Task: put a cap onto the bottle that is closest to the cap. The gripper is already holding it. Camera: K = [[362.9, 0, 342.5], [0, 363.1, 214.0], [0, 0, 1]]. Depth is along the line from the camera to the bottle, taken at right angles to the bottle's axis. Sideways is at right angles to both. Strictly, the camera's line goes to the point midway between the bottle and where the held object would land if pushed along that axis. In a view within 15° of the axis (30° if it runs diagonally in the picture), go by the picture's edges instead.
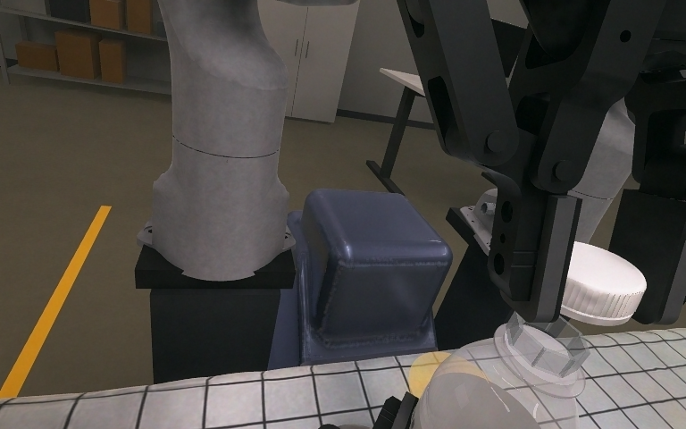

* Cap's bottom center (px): (575, 294)
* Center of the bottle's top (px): (551, 330)
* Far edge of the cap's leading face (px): (587, 276)
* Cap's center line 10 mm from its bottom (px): (586, 267)
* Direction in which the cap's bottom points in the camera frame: [-0.07, 0.90, 0.43]
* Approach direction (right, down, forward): [-0.22, 0.85, 0.47]
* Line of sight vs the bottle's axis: 59°
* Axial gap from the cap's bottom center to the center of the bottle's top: 15.9 mm
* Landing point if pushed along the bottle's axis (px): (551, 329)
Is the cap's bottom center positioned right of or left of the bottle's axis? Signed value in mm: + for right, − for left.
-0.3
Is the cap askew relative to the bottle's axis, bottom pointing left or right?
Right
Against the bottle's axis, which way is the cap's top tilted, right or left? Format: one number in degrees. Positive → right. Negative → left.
-9
